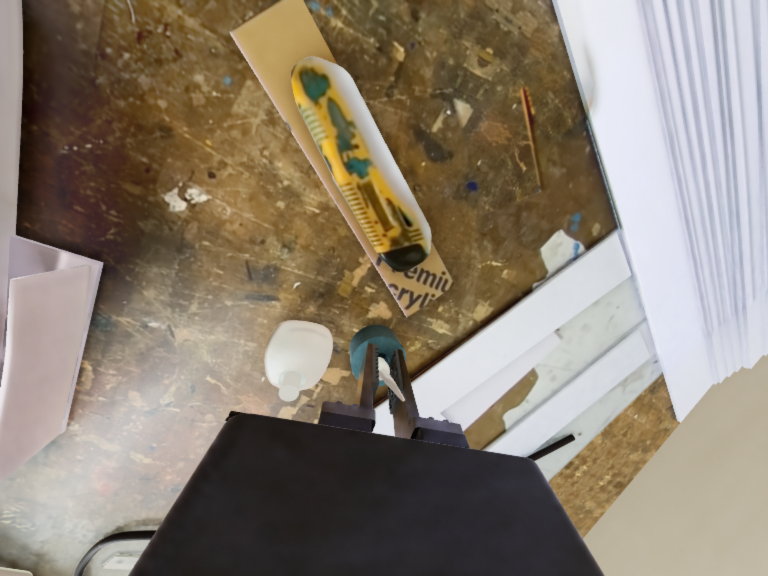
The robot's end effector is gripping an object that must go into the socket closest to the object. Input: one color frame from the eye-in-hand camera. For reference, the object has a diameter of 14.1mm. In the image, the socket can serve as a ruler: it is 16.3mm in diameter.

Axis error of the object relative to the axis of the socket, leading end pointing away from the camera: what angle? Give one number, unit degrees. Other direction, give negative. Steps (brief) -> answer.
Leading end at x=377, y=366
50 mm back along its center line: x=391, y=384
If it were straight, that would be at x=391, y=413
The difference has a component of 23.8 px toward the camera
At about 1.43 px/mm, that's 23.8 / 1.43 = 16.6 mm
Its rear end leans asin(16.6 / 50) = 19° that way, so its leading end points away from the camera
Answer: +19
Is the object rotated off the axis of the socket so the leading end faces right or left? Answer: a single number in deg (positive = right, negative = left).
-5
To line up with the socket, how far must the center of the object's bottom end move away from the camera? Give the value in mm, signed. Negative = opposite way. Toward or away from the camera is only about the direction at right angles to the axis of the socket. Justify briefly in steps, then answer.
Leading end at x=377, y=366, socket at x=379, y=362
Gap along the axis ≈ 5.4 mm
Pushed straight in, it lands at x=376, y=362
Its miss has a component of 0.7 px toward the camera
Scale that way ≈ 1.12 px/mm
Offset = 0.7 / 1.12 = 0.6 mm
Answer: +0.6
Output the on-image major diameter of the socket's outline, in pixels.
21 px
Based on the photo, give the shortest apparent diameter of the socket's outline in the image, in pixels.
18 px
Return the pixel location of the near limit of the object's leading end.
x=374, y=357
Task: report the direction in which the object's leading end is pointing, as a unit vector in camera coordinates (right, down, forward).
[-0.18, 0.09, 0.98]
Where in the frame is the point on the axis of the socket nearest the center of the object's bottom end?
x=380, y=366
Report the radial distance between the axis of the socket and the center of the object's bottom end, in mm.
2.2 mm
